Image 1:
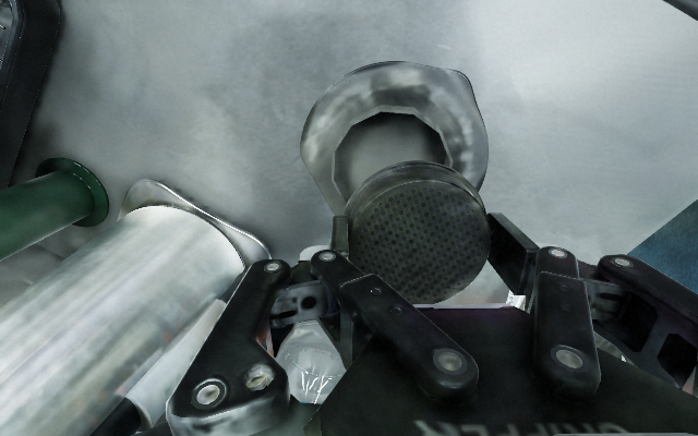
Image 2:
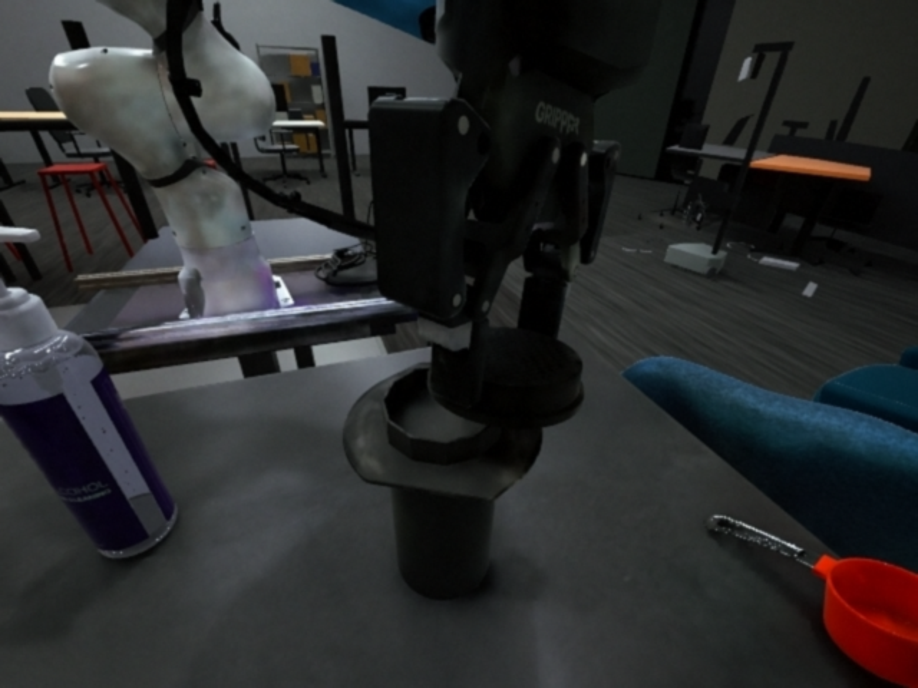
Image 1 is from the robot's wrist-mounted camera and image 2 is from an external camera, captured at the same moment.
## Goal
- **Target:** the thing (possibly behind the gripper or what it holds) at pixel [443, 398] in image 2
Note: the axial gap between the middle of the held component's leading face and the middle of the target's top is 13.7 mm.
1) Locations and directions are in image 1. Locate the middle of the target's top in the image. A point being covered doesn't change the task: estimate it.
(390, 171)

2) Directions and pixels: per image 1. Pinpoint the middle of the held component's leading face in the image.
(412, 231)

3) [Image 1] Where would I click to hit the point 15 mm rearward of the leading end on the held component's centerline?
(418, 245)

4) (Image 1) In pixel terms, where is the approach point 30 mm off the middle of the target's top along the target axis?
(389, 192)

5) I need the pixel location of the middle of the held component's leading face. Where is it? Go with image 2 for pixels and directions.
(504, 385)

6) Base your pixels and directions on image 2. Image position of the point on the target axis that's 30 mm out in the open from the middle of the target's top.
(443, 348)

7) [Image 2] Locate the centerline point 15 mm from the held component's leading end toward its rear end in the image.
(507, 357)

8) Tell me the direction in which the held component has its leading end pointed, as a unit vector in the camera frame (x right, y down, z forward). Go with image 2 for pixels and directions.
[-0.07, 0.92, 0.39]

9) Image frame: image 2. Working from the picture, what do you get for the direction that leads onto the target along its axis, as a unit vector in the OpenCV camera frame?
[-0.02, 0.86, 0.52]

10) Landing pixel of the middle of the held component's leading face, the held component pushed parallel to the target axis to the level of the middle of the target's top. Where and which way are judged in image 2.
(501, 407)

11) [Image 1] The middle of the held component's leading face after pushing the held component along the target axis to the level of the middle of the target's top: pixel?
(411, 219)

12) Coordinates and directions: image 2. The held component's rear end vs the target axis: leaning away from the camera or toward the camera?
Away

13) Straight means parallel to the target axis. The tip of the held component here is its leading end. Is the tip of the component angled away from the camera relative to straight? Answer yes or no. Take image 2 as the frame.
no

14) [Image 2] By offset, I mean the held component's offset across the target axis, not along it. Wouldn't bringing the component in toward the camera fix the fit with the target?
No

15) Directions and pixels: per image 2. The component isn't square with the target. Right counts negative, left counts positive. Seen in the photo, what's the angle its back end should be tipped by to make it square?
3°

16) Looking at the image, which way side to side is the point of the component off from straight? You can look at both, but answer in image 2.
Left
